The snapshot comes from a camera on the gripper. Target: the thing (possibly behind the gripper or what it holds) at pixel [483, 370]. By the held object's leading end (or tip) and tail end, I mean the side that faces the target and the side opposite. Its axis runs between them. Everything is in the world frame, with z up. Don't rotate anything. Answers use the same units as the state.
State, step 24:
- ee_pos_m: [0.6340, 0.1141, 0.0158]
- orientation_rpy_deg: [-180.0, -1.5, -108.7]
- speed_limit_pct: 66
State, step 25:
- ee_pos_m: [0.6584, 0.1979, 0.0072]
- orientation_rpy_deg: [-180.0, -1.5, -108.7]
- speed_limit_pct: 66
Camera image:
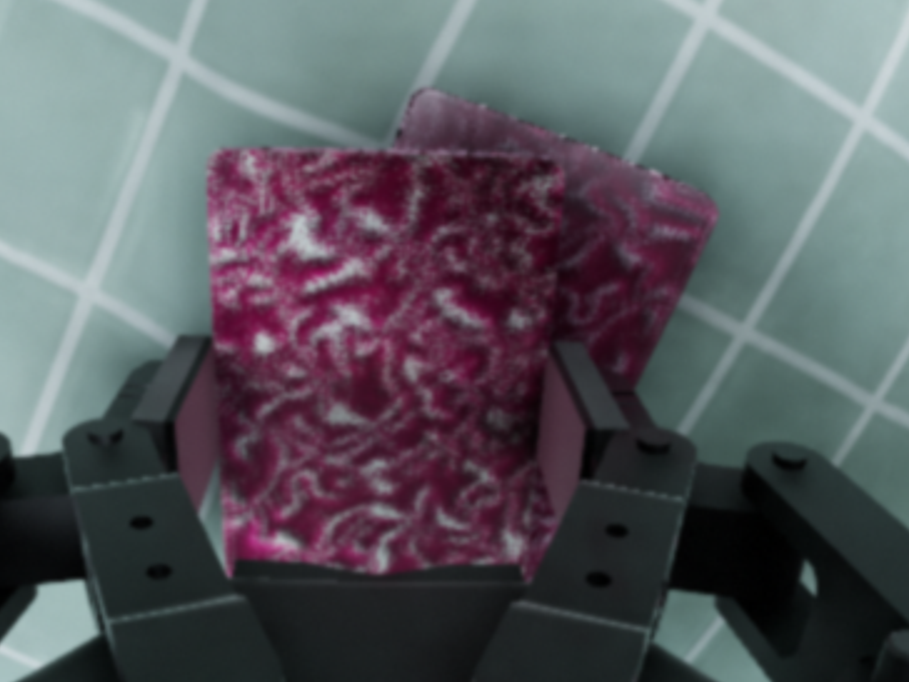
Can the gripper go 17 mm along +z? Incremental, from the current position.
[0.0000, 0.0000, 0.0170]
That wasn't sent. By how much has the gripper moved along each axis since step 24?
[0.0244, 0.0838, -0.0086]
